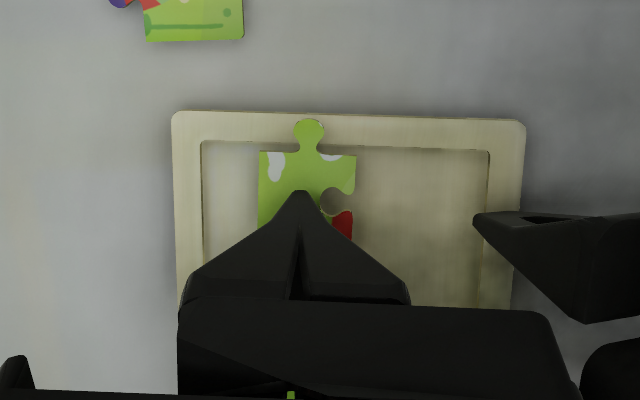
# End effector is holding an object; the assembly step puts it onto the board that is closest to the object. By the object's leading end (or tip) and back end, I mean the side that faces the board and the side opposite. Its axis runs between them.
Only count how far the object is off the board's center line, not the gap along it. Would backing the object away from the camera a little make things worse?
No

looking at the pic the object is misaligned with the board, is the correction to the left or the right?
to the right
